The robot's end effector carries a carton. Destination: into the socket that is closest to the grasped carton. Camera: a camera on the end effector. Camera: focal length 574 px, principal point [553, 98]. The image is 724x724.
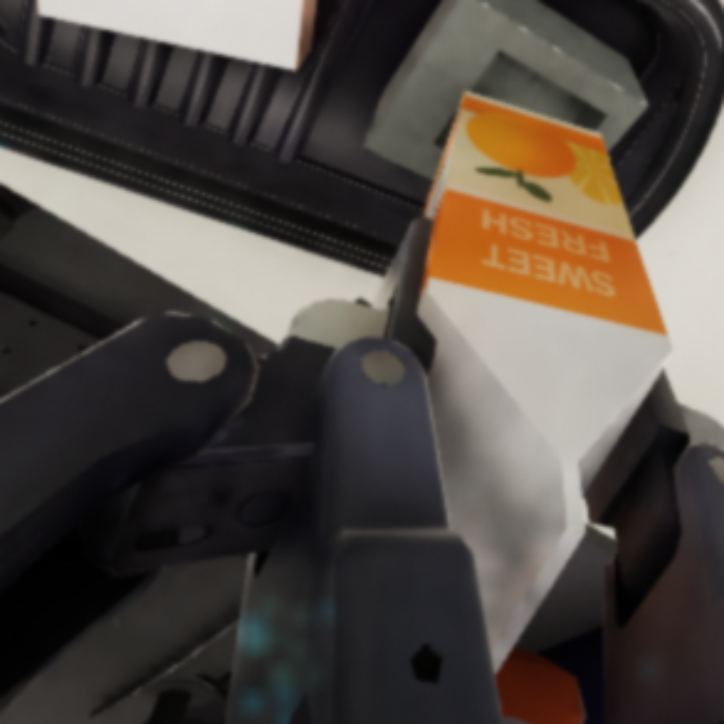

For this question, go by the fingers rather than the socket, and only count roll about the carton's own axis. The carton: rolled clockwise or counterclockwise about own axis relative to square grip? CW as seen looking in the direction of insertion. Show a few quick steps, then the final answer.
Across its leading end, its midline runs from [444, 148] to [577, 187]
Square in the fingers, that would run from [447, 142] to [573, 193]
So it's rolled about 7° counterclockwise
Answer: Counterclockwise
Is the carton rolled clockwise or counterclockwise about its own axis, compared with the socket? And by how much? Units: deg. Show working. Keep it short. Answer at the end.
Across its leading end, its midline runs from [444, 148] to [577, 187]
Matched to the socket, that would run from [452, 134] to [569, 200]
So it's rolled about 14° counterclockwise
Answer: Counterclockwise, 14°
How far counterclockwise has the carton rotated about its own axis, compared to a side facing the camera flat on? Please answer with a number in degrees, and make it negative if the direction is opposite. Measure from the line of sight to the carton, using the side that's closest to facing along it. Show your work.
Across its leading end, its midline runs from [444, 148] to [577, 187]
Square to the camera, that would run from [441, 169] to [581, 167]
So it's rolled about 19° clockwise
Answer: -19
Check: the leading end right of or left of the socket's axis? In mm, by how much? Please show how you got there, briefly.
Leading end at [512, 168], socket at [520, 129]
Gap along the axis ≈ 20.2 mm
Pushed straight in, it lands at [511, 130]
Its miss has a component of 9.1 px left
Scale that way ≈ 3.21 px/mm
Offset = 9.1 / 3.21 = 2.8 mm
Answer: Left, 2.8 mm
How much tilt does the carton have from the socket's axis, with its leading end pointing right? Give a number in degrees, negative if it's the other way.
1
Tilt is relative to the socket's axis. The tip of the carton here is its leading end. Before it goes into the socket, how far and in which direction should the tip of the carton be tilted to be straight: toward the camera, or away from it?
5° toward the camera
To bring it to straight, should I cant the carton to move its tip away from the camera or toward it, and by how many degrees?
Tip toward the camera, 5°
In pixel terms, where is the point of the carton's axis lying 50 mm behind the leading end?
[512, 294]
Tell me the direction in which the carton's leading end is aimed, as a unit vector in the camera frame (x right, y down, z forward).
[-0.07, -0.40, 0.92]
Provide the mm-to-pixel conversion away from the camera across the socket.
2.7
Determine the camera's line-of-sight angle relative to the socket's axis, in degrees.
32°
